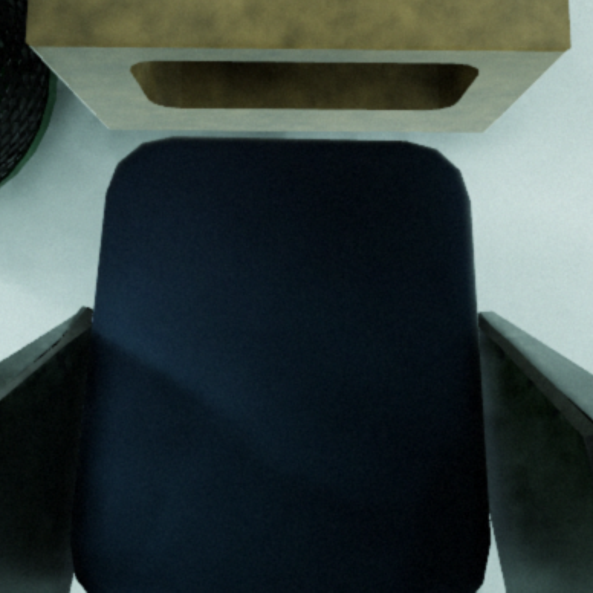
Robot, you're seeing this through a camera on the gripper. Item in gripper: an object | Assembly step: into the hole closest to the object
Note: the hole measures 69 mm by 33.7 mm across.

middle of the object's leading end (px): (290, 160)
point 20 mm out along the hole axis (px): (304, 181)
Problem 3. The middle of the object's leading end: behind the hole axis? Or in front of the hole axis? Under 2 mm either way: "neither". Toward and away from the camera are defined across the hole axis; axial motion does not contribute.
in front
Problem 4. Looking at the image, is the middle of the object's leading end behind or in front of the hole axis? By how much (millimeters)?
8 mm in front
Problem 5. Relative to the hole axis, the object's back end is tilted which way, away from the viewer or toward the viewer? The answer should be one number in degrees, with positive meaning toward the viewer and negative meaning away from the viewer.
+11
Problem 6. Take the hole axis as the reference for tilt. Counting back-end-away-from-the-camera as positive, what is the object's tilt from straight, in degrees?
-11 degrees
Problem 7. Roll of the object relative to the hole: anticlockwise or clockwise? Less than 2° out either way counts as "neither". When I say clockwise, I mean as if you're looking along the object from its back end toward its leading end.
neither
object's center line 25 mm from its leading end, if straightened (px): (289, 288)
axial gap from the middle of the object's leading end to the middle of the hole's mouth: 17 mm
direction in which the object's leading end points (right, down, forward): [0.01, -0.94, 0.33]
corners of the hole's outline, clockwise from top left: (123, 60), (486, 63), (451, 110), (154, 108)
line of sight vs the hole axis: 73°
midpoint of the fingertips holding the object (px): (285, 306)
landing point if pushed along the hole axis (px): (290, 75)
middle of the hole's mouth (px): (304, 88)
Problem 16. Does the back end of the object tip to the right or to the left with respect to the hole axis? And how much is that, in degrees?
1° left
